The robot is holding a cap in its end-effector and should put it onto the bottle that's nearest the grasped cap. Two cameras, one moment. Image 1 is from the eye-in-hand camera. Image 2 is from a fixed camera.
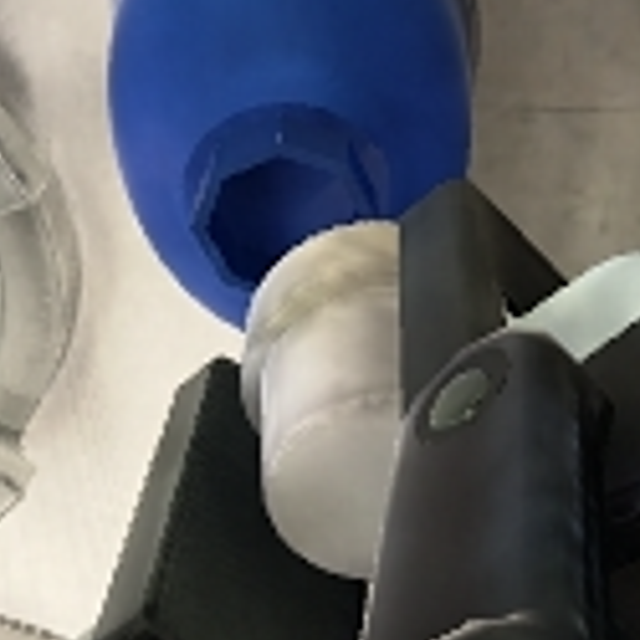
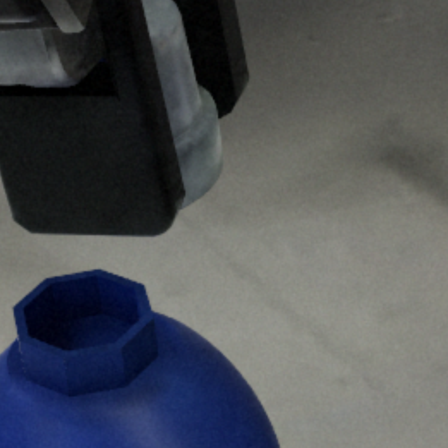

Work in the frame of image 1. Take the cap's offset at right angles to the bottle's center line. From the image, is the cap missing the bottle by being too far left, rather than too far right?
No
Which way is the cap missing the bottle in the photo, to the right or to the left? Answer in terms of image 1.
It's missing it to the right.
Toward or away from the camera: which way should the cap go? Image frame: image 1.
Toward the camera
